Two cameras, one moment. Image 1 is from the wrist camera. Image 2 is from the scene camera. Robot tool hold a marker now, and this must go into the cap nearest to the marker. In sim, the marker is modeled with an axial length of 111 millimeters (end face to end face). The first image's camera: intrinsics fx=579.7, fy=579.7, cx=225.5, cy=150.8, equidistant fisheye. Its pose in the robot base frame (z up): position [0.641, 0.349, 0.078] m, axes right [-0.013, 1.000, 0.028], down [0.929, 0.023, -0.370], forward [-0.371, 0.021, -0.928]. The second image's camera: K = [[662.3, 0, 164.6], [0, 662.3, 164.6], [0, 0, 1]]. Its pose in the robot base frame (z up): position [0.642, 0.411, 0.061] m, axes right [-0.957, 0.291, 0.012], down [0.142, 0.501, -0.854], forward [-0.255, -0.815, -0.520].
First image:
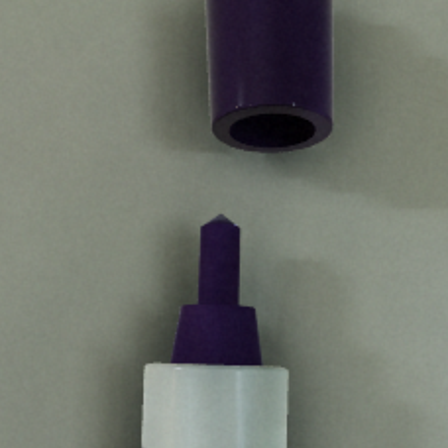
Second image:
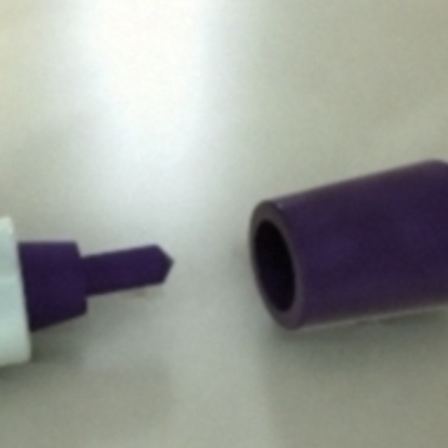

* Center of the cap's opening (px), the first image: (272, 131)
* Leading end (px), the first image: (221, 213)
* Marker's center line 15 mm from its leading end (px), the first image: (217, 333)
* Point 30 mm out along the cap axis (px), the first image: (274, 371)
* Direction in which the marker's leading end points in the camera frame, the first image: [0.03, -0.92, 0.38]
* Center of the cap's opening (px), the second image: (273, 265)
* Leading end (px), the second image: (174, 261)
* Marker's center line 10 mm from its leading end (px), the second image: (96, 274)
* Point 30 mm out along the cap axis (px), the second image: (21, 316)
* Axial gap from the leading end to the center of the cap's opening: 10.4 mm
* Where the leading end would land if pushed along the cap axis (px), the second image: (251, 246)
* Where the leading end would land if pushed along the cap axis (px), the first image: (222, 136)
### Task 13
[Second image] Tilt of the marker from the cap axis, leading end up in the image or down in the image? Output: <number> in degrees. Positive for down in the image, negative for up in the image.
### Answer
1
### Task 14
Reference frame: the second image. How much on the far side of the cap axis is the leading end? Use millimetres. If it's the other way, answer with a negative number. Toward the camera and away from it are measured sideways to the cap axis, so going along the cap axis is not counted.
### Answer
6.1
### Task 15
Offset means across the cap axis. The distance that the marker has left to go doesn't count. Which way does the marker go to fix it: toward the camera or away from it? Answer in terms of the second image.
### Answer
Toward the camera, 6.1 mm.
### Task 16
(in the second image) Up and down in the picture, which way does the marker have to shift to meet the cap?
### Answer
Down
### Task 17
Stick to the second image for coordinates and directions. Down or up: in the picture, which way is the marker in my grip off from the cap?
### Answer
up
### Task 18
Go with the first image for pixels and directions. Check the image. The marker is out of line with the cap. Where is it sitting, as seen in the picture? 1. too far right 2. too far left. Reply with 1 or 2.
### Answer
2
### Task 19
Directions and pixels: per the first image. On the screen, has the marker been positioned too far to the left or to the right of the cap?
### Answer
It has been positioned too far to the left.
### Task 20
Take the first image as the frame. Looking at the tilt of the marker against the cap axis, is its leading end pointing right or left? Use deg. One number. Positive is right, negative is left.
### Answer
1
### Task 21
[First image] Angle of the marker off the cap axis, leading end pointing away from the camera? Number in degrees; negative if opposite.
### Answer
1
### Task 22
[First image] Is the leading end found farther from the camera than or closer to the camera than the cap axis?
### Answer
Farther
